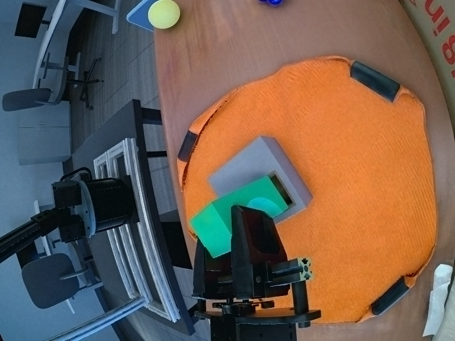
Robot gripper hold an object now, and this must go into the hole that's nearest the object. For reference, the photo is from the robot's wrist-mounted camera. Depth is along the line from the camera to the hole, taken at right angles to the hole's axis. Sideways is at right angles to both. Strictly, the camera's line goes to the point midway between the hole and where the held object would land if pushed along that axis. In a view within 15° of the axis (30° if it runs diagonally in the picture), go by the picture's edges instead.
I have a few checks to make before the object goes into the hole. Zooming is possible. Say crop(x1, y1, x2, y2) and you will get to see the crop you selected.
crop(180, 150, 320, 290)
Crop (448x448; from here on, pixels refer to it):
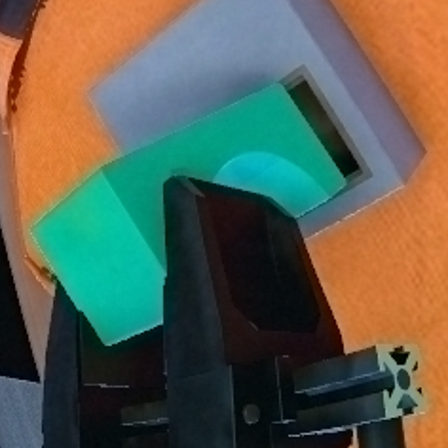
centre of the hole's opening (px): (285, 153)
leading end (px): (272, 160)
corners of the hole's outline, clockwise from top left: (212, 134), (301, 73), (363, 173), (268, 227)
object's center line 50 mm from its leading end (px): (136, 245)
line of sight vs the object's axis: 38°
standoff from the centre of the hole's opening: 8.8 mm
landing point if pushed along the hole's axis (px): (284, 152)
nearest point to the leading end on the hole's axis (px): (273, 160)
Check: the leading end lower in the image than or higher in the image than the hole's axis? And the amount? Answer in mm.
higher, 0.2 mm
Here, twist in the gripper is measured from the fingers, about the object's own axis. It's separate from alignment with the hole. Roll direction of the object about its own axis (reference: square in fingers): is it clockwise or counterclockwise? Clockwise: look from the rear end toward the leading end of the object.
counterclockwise
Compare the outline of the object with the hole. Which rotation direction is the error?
Counterclockwise
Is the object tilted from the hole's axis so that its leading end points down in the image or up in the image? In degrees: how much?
up, 1°
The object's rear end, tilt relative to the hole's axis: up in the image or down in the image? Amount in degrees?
down, 1°
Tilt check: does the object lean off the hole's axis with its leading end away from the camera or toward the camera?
toward
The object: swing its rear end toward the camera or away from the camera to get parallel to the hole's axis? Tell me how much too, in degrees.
toward, 13°
